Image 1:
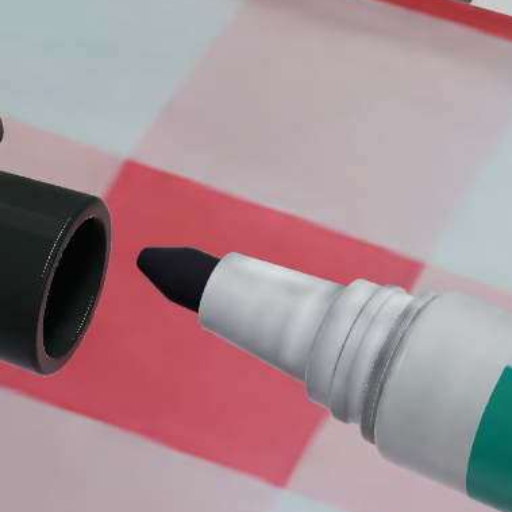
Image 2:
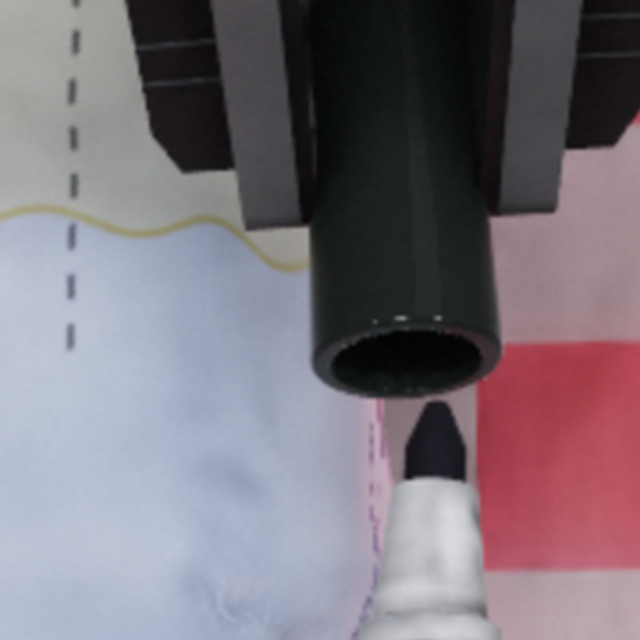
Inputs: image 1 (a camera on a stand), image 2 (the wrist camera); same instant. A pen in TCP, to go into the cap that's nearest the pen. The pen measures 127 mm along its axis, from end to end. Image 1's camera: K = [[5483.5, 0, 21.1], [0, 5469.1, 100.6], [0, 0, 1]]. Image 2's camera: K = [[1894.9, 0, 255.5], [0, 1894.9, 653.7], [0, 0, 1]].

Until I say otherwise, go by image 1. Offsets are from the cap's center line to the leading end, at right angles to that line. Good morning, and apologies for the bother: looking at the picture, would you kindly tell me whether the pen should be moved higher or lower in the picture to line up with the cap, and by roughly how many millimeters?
Lower, by 4 mm

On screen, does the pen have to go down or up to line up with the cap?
Down

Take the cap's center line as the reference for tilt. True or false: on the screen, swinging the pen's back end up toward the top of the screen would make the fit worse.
False

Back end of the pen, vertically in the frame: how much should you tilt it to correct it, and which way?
5°, up

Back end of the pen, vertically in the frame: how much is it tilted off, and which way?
5°, down

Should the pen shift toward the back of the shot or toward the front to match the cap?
Toward the back

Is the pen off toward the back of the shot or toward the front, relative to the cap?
Toward the front
